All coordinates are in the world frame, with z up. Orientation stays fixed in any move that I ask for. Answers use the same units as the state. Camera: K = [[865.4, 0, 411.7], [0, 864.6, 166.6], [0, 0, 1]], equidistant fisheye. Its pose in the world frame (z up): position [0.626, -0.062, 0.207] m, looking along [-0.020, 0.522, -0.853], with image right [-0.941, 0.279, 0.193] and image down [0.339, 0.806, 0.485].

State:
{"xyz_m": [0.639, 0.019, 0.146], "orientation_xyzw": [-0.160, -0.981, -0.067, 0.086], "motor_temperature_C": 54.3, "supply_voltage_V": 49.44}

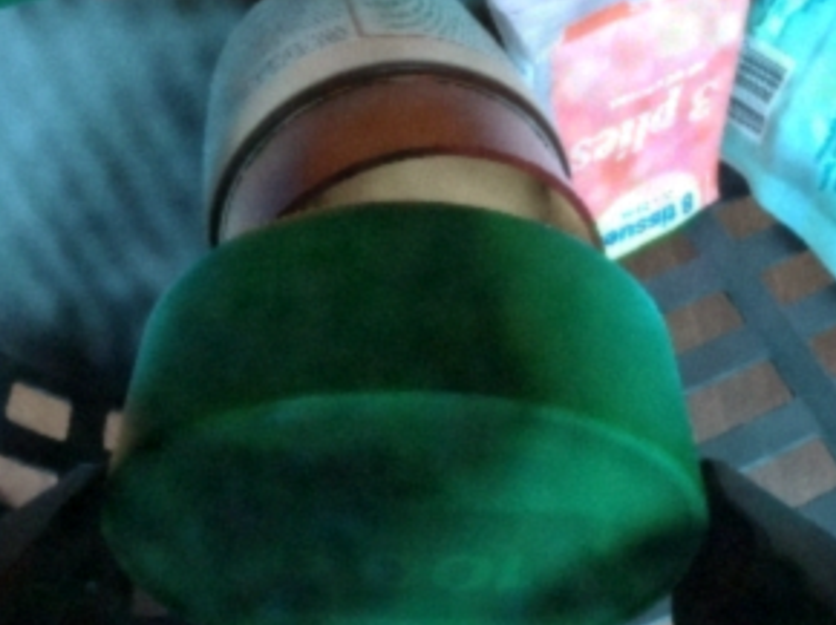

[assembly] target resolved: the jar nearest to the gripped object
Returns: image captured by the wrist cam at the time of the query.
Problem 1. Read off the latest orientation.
[-0.160, -0.981, -0.067, 0.086]
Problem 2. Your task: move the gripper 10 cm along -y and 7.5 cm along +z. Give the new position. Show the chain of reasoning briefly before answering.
Now at [0.639, 0.019, 0.146]
Move by [0.000, -0.100, 0.075]
x: 0.639 + 0.000 = 0.639
y: 0.019 - 0.100 = -0.081
z: 0.146 + 0.075 = 0.221
So: [0.639, -0.081, 0.221]
